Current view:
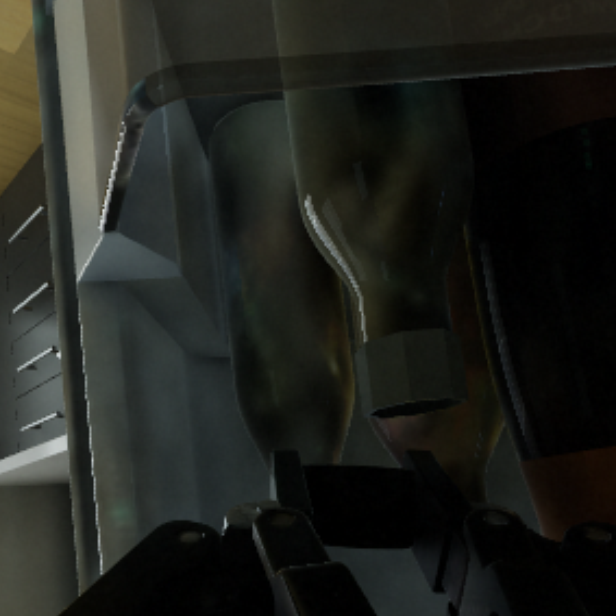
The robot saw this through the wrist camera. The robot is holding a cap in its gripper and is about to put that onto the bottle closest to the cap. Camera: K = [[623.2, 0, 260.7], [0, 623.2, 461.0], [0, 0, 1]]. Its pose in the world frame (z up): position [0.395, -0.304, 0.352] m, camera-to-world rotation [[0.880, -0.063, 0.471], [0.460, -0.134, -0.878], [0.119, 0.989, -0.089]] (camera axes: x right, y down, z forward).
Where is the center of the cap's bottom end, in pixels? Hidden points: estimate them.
(356, 467)

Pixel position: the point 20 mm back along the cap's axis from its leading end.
(353, 544)

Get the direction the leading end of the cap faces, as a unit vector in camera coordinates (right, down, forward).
[0.05, -1.00, 0.04]

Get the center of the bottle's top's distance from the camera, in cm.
15.9 cm

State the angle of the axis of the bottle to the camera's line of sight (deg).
82°

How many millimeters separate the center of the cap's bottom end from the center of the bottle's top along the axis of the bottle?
12.1 mm

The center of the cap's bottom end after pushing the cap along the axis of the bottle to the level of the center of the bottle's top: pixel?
(350, 422)

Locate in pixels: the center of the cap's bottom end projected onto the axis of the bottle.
(421, 457)

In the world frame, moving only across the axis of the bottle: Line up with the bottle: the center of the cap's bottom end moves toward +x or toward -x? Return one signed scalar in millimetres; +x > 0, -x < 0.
7.9

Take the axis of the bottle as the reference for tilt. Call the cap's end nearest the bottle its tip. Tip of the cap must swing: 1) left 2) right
1

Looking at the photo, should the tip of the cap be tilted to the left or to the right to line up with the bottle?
To the left.

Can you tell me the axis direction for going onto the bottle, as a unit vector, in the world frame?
[0.00, 0.00, -1.00]

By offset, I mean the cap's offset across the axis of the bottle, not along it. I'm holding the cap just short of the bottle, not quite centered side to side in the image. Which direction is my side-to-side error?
Leftward.

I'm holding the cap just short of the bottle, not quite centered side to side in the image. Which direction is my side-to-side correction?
Rightward.

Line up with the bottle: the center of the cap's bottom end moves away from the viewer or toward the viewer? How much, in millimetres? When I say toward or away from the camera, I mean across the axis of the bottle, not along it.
Hard to tell from this view: probably between 10.0 mm toward and 6.0 mm away. A closer look or another angle would help.

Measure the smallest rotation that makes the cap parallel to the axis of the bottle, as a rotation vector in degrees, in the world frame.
[-7, 7, 0]

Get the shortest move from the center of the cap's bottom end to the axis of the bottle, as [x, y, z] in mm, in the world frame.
[7.9, 15.8, 0.0]
